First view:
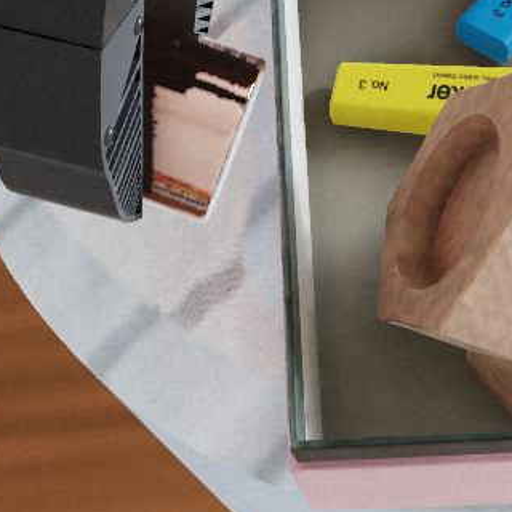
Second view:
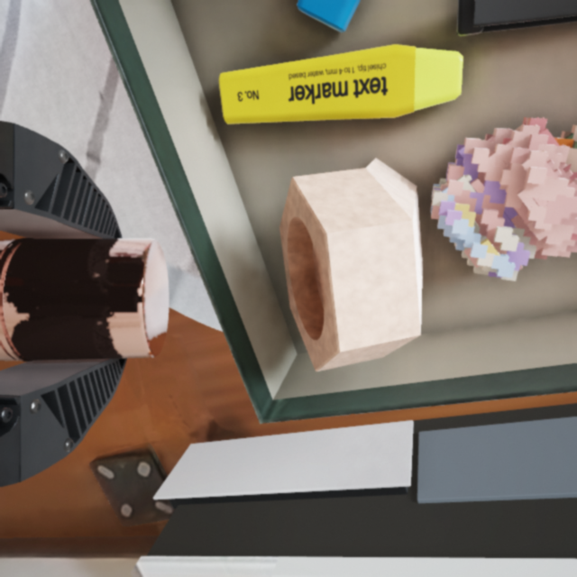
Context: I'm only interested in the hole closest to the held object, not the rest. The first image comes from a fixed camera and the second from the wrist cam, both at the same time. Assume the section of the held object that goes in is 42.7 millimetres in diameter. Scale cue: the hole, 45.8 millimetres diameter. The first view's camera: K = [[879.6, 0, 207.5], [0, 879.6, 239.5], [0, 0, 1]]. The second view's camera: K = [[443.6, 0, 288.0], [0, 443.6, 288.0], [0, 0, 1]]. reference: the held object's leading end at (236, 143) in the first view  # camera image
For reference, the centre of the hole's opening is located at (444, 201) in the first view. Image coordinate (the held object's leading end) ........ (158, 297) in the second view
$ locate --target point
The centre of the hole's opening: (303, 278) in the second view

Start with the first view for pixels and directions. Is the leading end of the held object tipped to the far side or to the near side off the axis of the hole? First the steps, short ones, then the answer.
If it were straight, the held object would be seen about 80° from end-on
It's seen about 92° from end-on
Its tail end leans 92 - 80 = 12° to the far side, so its leading end points to the near side
Answer: Near side

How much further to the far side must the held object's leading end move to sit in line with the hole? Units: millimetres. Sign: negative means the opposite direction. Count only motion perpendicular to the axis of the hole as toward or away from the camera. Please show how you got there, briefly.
The first view: leading end at (236, 143), hole at (444, 201)
The second view: leading end at (158, 297), hole at (303, 278)
Let g be the gap along the axis, d the offset away from the first view's camera, and s the offset downward in the first view
s ≈ 4.8 mm
In the first view it looks 50.9 mm out along the axis: 0.92 g + 0.4 d = 50.9
In the second view it looks -2.2 mm across the axis (down is positive): -0.78 d + 0.62 s = -2.2
Solving: g = 52.4 mm, d = 6.6 mm
Answer: -6.6
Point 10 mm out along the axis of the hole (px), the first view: (408, 187)
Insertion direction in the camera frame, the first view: [0.93, 0.33, 0.18]
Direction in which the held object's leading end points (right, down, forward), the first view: [0.93, 0.36, -0.03]
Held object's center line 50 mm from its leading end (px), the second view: (14, 299)
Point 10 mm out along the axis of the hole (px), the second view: (277, 283)
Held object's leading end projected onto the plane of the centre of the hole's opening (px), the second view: (298, 274)
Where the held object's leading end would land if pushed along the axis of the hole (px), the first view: (426, 215)

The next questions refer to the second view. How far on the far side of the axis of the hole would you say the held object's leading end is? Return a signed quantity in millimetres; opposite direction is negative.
7.9

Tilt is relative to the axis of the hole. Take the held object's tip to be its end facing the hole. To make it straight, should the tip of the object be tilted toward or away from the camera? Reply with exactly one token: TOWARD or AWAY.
AWAY

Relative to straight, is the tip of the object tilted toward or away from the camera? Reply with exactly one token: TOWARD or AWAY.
TOWARD

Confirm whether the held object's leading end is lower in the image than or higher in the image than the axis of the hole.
Higher
